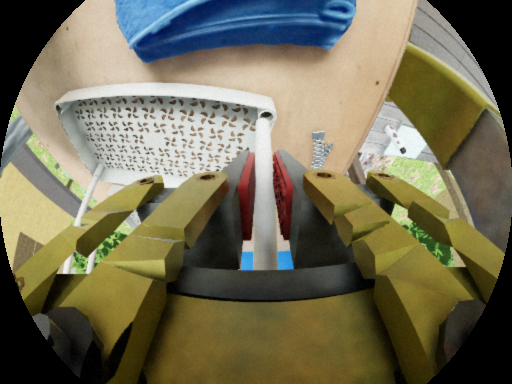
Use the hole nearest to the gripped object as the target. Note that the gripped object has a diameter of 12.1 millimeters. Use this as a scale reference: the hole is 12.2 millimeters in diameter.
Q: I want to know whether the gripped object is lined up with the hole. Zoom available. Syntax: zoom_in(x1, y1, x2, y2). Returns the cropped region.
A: zoom_in(210, 60, 310, 160)
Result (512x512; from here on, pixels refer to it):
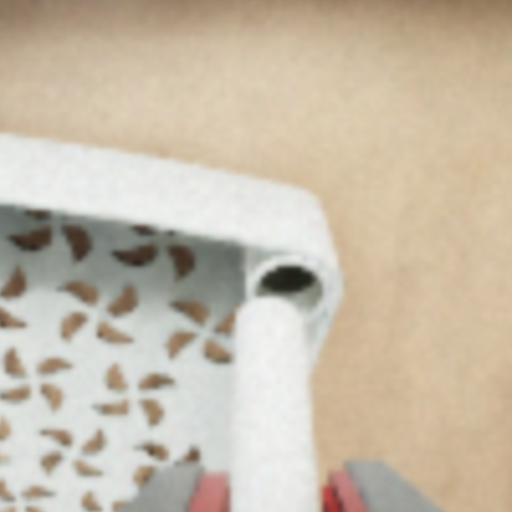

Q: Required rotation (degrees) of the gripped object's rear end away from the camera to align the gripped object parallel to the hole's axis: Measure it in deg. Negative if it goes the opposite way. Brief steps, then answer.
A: If it were straight, the gripped object would be seen about 36° from end-on
It's seen about 32° from end-on
Its rear end leans 36 - 32 = 4° closer to the camera, so its leading end points farther from the camera
Final answer: 4

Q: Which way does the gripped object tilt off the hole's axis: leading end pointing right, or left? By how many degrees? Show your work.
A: Leading end at (268, 325)
30 mm back along its center line: (272, 429)
If it were straight, that would be at (276, 438)
The difference has a component of 3.3 px left
At about 6.54 px/mm, that's 3.3 / 6.54 = 0.5 mm
Its rear end leans asin(0.5 / 30) = 1° that way, so its leading end points right
Final answer: right, 1°
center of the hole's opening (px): (289, 294)
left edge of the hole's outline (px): (256, 296)
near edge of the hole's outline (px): (287, 266)
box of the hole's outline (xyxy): [256, 266, 322, 320]
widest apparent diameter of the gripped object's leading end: 69 px
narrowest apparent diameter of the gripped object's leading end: 57 px
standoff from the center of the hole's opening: 9.7 mm
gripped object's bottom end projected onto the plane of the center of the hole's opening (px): (266, 295)
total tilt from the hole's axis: 4°
